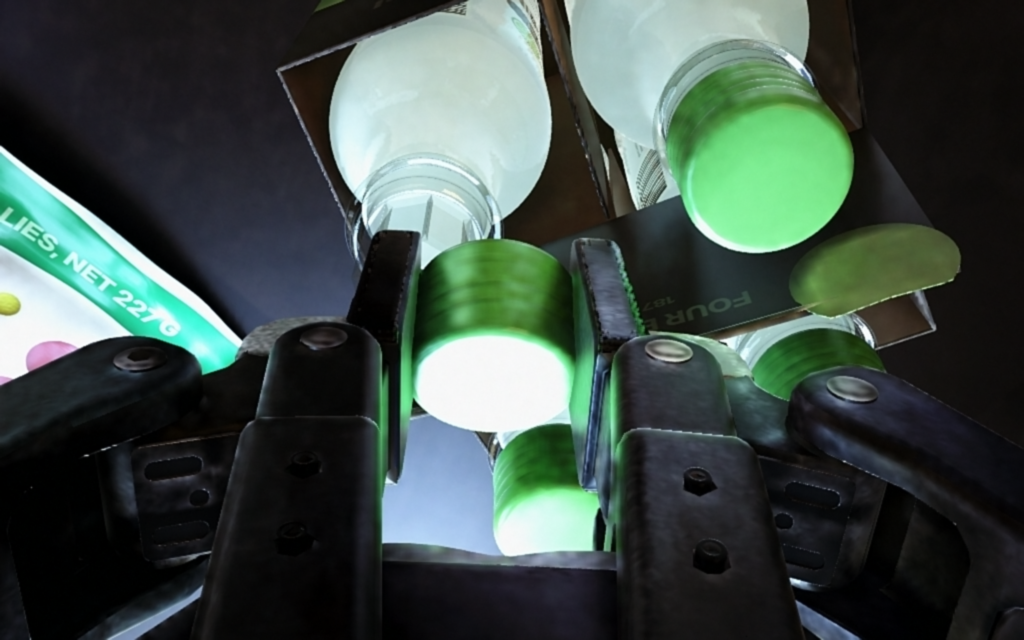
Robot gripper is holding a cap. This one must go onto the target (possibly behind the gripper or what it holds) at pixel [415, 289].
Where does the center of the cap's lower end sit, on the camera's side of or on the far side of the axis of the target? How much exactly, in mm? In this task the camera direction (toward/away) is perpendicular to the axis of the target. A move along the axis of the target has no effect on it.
Camera's side, 3 mm
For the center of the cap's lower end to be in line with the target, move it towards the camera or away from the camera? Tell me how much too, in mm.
Away, 3 mm
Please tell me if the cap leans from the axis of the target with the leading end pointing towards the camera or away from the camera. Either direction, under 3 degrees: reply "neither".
Towards
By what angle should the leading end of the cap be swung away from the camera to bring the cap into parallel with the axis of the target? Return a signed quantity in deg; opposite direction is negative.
16
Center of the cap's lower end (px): (495, 294)
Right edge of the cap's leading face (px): (577, 300)
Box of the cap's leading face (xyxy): [412, 235, 577, 347]
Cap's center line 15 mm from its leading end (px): (493, 371)
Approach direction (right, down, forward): [-0.01, -0.54, 0.84]
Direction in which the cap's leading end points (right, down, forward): [0.01, -0.75, 0.66]
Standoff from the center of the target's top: 5 mm
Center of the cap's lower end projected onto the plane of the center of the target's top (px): (495, 279)
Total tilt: 16 degrees
